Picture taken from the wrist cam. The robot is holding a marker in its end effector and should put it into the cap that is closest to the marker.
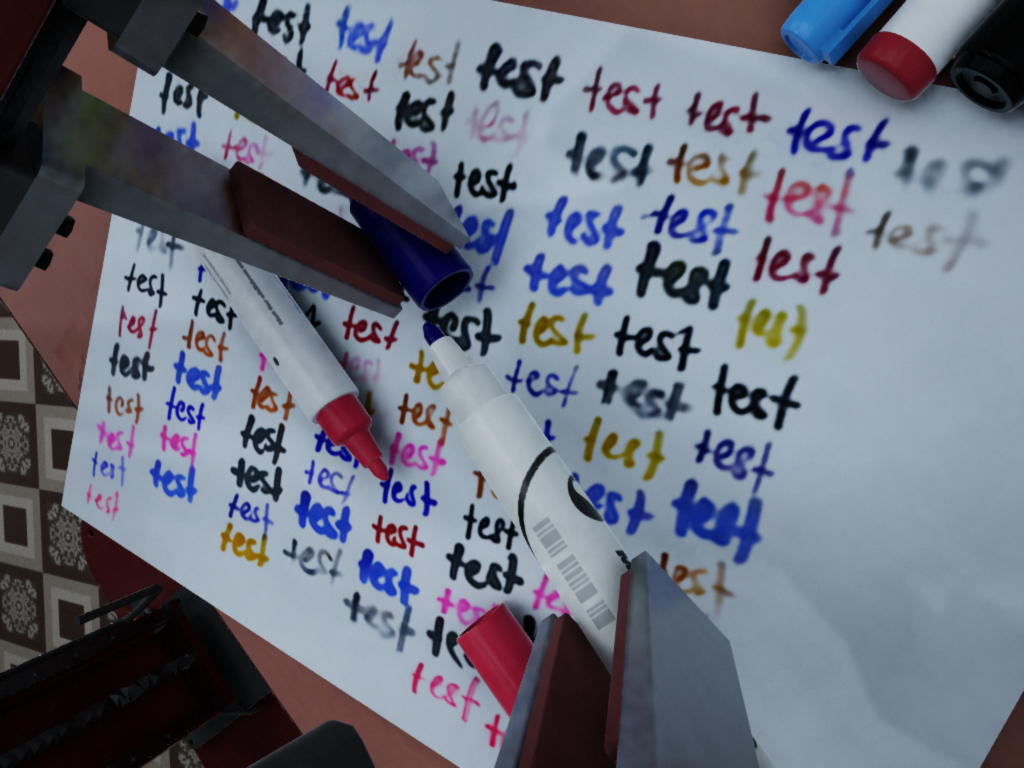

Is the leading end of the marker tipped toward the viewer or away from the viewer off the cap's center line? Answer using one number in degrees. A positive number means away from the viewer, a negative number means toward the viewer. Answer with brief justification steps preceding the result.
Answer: If it were straight, the marker would be seen about 69° from end-on
It's seen about 64° from end-on
Its tail end leans 69 - 64 = 5° toward the viewer, so its leading end points away from the viewer
Answer: 5
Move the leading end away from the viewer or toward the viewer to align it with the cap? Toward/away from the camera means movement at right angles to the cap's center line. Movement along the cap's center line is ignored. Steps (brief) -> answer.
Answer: Leading end at [425, 322], cap at [447, 290]
Gap along the axis ≈ 6.0 mm
Pushed straight in, it lands at [410, 302]
Its miss has a component of 11.8 px toward the viewer
Scale that way ≈ 1.6 px/mm
Offset = 11.8 / 1.6 = 7.4 mm
Answer: away
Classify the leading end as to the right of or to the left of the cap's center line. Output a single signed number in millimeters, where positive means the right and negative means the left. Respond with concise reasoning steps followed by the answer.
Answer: Leading end at [425, 322], cap at [447, 290]
Gap along the axis ≈ 6.0 mm
Pushed straight in, it lands at [410, 302]
Its miss has a component of 36.7 px to the left
Scale that way ≈ 4.17 px/mm
Offset = 36.7 / 4.17 = 8.8 mm
Answer: -8.8
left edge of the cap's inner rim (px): [424, 307]
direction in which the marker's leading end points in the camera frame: [-0.54, -0.78, 0.30]
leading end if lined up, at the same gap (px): [461, 308]
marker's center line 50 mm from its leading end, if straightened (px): [554, 498]
